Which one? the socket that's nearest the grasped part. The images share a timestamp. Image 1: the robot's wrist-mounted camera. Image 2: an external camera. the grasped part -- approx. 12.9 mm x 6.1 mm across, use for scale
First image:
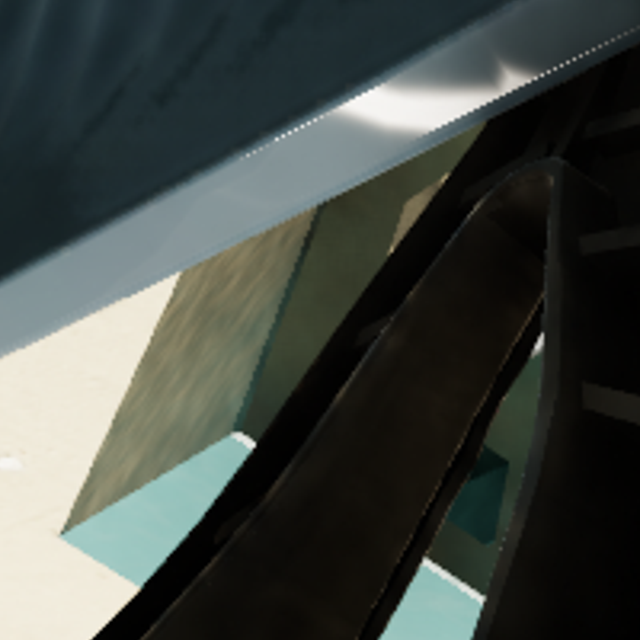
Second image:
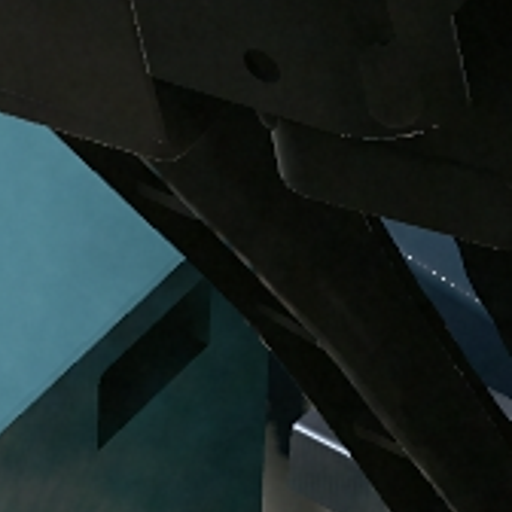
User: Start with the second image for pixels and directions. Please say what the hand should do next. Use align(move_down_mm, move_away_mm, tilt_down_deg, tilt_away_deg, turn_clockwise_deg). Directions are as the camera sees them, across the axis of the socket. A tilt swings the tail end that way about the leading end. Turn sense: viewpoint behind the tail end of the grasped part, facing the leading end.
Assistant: align(2.6, -9.2, -1, 0, -1)
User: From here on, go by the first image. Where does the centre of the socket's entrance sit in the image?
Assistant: [431, 456]
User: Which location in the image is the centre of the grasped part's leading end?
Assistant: [462, 285]
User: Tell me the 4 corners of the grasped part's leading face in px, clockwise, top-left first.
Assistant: [405, 202], [532, 304], [519, 369], [385, 265]
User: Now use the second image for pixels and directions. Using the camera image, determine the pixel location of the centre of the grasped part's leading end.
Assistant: [339, 410]
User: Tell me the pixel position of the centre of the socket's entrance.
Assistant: [154, 360]
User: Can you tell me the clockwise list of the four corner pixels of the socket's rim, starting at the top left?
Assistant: [98, 376], [211, 269], [209, 344], [97, 451]
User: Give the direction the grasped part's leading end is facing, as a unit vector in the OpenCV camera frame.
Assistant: [-0.77, -0.43, 0.48]
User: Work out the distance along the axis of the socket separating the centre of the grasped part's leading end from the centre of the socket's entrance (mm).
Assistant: 11
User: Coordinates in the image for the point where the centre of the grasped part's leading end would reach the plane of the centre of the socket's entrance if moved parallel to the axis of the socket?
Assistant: [215, 350]
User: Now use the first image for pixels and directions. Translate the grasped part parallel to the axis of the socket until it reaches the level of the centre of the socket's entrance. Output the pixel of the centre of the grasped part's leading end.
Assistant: [367, 342]
